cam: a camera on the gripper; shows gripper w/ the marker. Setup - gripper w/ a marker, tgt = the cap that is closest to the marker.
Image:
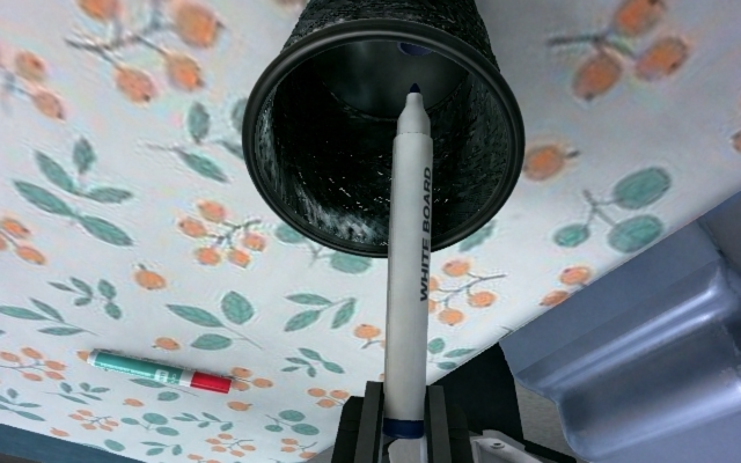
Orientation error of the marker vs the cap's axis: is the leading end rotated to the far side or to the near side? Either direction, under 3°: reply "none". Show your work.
If it were straight, the marker would be seen about 59° from end-on
It's seen about 55° from end-on
Its tail end leans 59 - 55 = 4° to the near side, so its leading end points to the far side
Answer: Far side
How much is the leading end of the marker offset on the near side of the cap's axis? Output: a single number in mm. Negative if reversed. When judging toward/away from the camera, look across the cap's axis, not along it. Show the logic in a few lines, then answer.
Leading end at [415, 84], cap at [416, 44]
Gap along the axis ≈ 16.4 mm
Pushed straight in, it lands at [416, 48]
Its miss has a component of 4.2 px to the far side
Scale that way ≈ 1.52 px/mm
Offset = 4.2 / 1.52 = 2.8 mm
Answer: -2.8
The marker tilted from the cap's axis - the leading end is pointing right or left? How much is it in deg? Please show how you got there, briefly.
Leading end at [415, 84]
50 mm back along its center line: [411, 198]
If it were straight, that would be at [411, 201]
The difference has a component of 0.0 px left
At about 2.64 px/mm, that's 0.0 / 2.64 = 0.0 mm
Its tail end leans asin(0.0 / 50) = 0° that way
Answer: 0°
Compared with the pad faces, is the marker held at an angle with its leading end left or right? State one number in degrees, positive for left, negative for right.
0
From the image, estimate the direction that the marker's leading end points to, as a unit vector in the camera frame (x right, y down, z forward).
[0.06, -0.96, 0.28]
